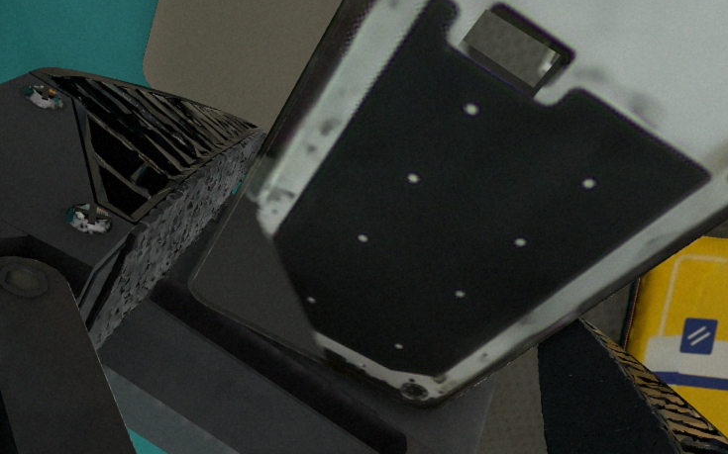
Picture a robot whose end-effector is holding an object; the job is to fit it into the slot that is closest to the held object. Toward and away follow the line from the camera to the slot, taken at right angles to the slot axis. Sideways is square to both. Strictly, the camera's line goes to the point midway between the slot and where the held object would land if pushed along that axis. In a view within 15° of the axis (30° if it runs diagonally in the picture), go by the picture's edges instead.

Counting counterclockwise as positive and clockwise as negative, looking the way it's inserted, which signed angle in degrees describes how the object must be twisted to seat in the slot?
-9°
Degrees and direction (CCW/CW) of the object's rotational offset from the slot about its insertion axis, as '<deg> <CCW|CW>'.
9 CCW
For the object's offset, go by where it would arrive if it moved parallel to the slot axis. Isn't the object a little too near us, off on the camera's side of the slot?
No
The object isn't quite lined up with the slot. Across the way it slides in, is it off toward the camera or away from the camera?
away
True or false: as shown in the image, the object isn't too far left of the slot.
True
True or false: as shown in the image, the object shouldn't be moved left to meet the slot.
False
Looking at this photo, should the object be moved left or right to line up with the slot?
It should be moved left.
